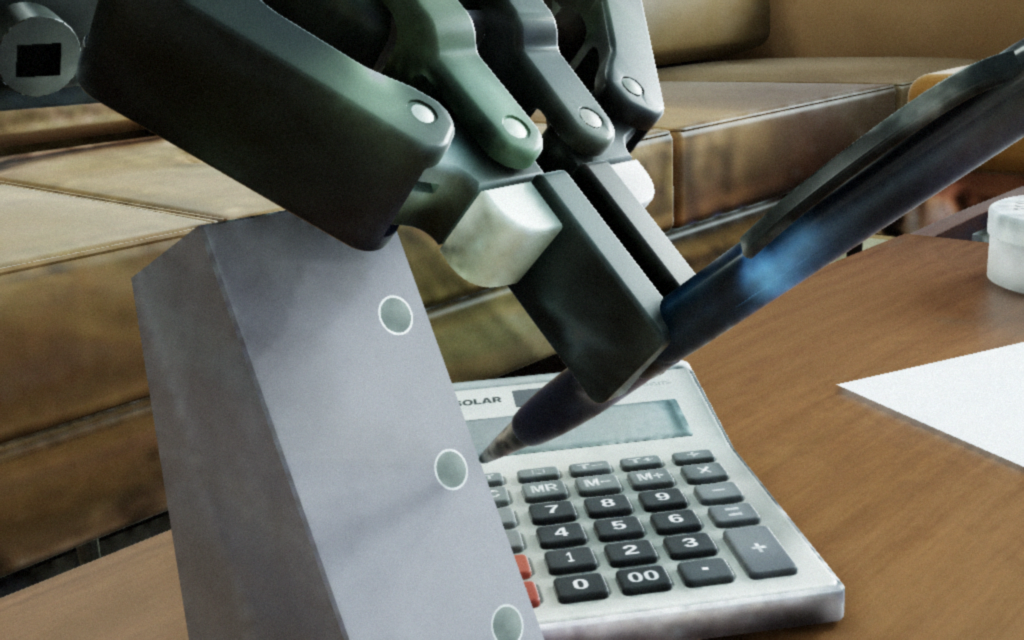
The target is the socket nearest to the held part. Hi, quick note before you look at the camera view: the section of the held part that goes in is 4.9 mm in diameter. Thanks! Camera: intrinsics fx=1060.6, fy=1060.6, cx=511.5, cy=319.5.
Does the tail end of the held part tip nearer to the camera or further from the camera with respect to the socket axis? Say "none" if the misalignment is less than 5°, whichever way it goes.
none

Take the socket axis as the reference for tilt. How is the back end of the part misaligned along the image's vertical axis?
Tilted up

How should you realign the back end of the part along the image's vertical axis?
Tilt it down

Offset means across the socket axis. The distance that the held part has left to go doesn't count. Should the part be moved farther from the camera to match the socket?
No

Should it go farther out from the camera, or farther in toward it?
Farther in toward the camera, 6 mm.

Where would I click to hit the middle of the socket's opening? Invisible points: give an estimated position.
[451, 469]

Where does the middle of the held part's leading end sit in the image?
[481, 460]

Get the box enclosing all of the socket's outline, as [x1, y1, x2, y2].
[436, 451, 466, 487]

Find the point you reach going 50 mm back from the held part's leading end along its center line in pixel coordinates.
[628, 357]

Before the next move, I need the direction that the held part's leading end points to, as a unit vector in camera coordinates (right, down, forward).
[-0.55, 0.46, 0.70]

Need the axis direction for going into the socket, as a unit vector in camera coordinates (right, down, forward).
[-0.63, 0.26, 0.73]

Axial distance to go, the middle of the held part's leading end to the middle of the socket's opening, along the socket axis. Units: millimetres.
3 mm

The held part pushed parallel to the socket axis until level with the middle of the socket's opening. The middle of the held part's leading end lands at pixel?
[473, 462]

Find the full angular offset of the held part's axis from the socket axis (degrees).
12°
